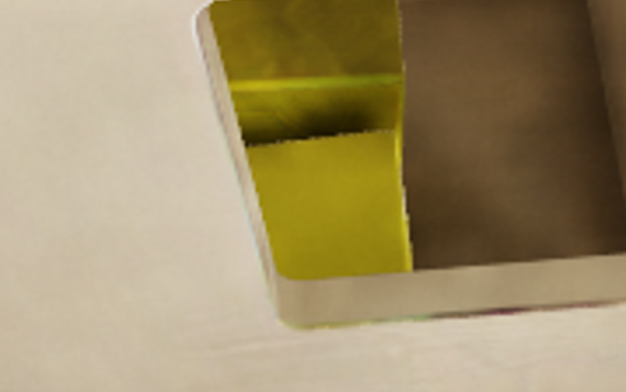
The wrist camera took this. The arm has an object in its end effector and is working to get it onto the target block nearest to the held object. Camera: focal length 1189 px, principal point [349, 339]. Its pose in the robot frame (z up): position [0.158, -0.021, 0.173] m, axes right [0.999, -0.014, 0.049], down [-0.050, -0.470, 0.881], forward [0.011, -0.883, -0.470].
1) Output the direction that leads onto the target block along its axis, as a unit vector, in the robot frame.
[0.00, 0.00, -1.00]
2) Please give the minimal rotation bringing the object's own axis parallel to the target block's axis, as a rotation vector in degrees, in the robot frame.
[1, -1, 0]
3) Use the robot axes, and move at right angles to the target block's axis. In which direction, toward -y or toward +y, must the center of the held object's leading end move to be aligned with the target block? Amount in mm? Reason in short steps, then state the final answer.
Move to the right ≈ 0.2 mm, along [1.00, -0.03, 0.00]
Move further from the camera ≈ -4.0 mm, along [-0.03, -1.00, 0.00]
y: 0.2 × -0.03 + -4.0 × -1.0 = 4.0 mm
=> 4.0 mm +y
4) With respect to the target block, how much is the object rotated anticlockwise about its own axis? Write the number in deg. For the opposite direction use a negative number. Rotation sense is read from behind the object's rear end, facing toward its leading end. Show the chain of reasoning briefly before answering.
Across its leading end, its midline runs from [192, 217] to [403, 192]
Matched to the target block, that would run from [190, 211] to [404, 199]
So it's rolled about 6° anticlockwise
=> 6
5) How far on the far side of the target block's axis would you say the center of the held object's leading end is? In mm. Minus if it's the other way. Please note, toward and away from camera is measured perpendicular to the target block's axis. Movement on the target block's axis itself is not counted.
4.0
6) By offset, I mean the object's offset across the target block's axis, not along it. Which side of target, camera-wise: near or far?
Far.
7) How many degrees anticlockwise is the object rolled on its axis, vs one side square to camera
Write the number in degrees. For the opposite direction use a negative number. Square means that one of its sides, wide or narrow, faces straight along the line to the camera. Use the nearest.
7
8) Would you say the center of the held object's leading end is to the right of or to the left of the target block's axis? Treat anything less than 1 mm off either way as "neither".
neither
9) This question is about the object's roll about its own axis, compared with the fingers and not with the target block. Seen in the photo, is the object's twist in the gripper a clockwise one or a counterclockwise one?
It's a counterclockwise twist.
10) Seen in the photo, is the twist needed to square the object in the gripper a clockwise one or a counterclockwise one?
It's a clockwise twist.
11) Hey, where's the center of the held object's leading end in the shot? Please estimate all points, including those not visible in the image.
[297, 205]
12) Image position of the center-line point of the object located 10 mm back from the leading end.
[300, 267]
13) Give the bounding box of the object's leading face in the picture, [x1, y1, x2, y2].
[166, 126, 411, 272]
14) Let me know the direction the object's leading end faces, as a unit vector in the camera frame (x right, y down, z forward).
[-0.06, -0.88, 0.48]
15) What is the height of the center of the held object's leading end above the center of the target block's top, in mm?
5.6
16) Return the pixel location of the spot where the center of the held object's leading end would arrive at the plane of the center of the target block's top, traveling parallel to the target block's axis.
[296, 172]
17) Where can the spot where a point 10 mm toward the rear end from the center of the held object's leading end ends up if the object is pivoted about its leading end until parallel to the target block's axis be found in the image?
[299, 267]
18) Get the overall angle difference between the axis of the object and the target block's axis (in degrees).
1
